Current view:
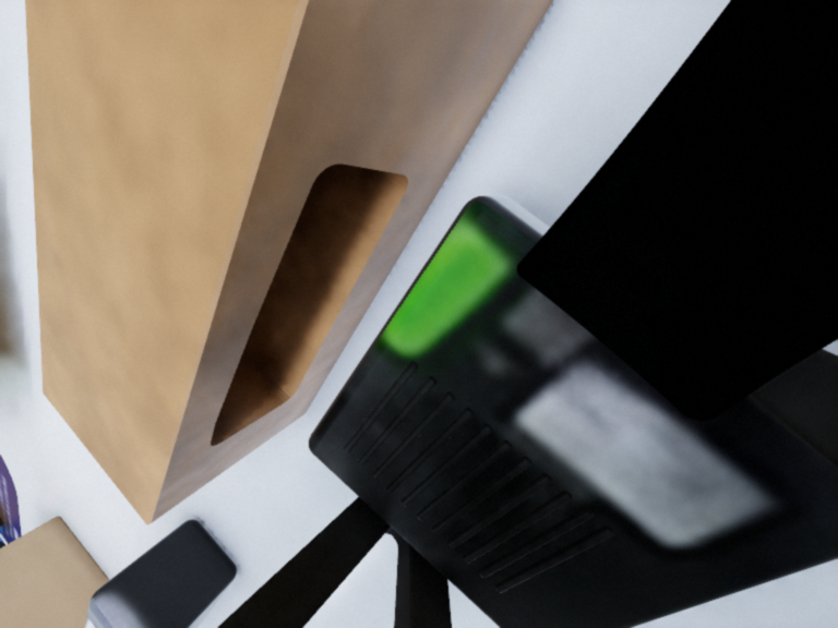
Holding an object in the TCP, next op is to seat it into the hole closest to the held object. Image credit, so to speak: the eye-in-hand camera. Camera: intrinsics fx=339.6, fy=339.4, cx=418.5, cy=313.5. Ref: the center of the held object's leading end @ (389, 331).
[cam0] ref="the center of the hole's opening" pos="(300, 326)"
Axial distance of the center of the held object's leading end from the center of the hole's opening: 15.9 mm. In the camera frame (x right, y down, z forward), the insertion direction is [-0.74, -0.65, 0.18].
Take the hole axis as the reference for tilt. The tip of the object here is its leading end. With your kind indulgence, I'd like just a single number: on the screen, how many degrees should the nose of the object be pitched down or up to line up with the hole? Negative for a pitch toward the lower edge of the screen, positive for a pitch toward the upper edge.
+2°
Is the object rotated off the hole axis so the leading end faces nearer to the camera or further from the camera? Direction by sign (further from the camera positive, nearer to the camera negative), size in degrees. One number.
-3
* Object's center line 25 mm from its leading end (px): (479, 407)
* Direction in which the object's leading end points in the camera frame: [-0.77, -0.63, 0.12]
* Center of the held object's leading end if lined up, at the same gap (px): (350, 374)
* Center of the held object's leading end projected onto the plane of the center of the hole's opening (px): (338, 285)
